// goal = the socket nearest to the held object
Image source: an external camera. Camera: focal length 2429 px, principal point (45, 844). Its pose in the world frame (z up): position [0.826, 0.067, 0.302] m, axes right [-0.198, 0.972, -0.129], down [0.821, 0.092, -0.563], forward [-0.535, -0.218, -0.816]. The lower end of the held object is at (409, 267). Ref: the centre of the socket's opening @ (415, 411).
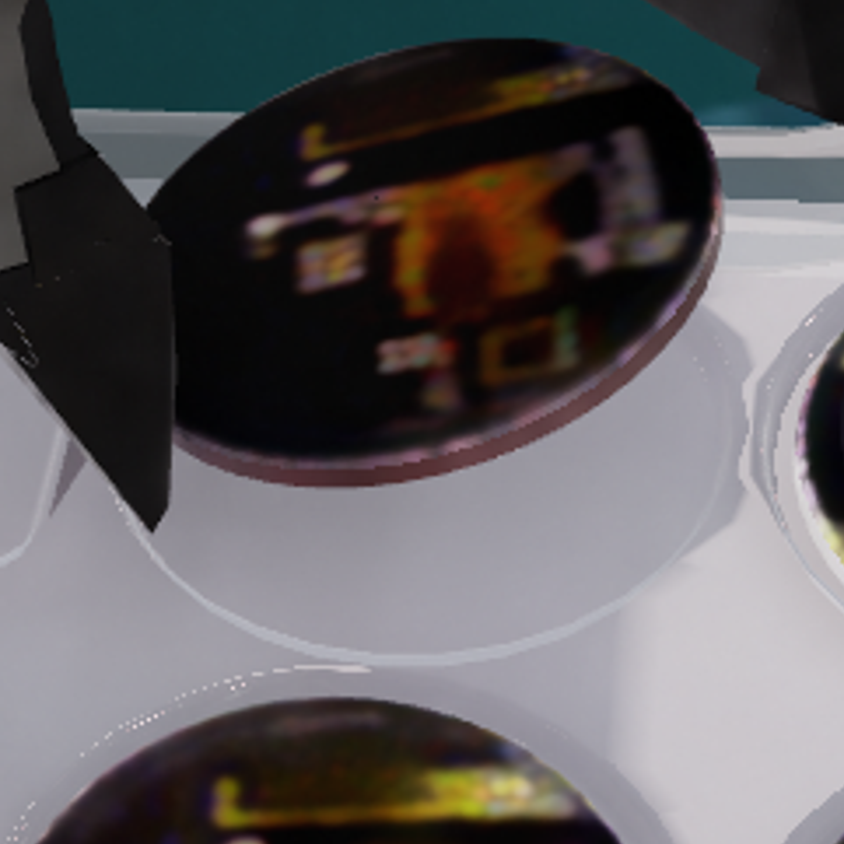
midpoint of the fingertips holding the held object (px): (407, 270)
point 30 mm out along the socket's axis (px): (413, 106)
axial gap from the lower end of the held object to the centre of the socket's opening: 14.9 mm
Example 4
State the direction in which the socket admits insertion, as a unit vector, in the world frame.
[0.00, 0.00, -1.00]
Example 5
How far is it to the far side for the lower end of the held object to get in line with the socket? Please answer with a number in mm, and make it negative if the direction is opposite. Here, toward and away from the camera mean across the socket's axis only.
-0.3
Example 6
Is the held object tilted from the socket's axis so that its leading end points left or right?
right
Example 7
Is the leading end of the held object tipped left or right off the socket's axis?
right
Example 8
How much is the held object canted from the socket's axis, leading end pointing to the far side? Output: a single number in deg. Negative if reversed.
-2
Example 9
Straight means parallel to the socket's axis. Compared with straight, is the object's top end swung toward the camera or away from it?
The top end is swung away from the camera.
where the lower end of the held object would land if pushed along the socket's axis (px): (410, 409)
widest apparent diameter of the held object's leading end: 627 px
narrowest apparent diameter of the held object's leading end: 397 px
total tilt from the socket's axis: 12°
